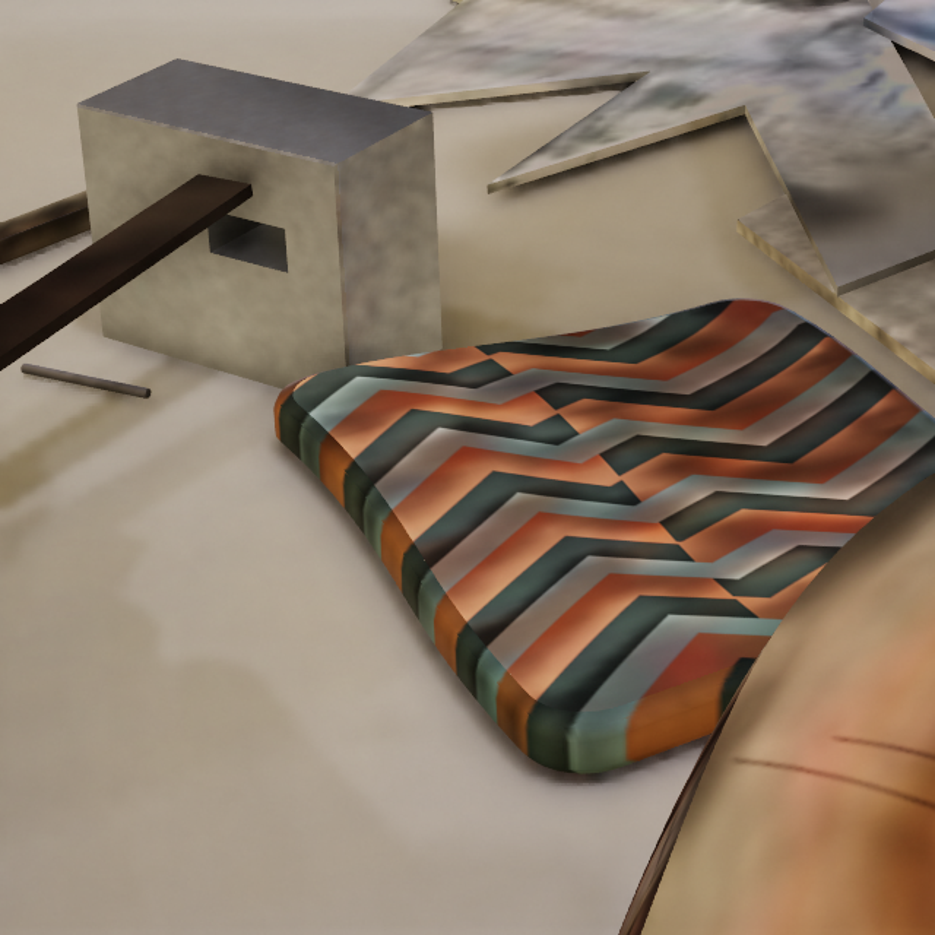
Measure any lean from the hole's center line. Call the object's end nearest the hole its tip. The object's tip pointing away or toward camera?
toward
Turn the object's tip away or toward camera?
away
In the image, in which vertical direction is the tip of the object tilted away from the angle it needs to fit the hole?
Up
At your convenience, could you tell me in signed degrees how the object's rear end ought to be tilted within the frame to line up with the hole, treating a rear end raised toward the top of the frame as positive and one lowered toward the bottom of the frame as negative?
+5°
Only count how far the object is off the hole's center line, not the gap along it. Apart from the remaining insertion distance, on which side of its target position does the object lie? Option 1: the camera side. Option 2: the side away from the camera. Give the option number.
1
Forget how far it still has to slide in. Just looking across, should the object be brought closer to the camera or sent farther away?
farther away
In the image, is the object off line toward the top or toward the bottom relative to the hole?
Toward the top
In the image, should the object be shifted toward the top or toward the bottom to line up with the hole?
Toward the bottom
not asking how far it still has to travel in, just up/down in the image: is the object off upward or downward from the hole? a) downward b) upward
b
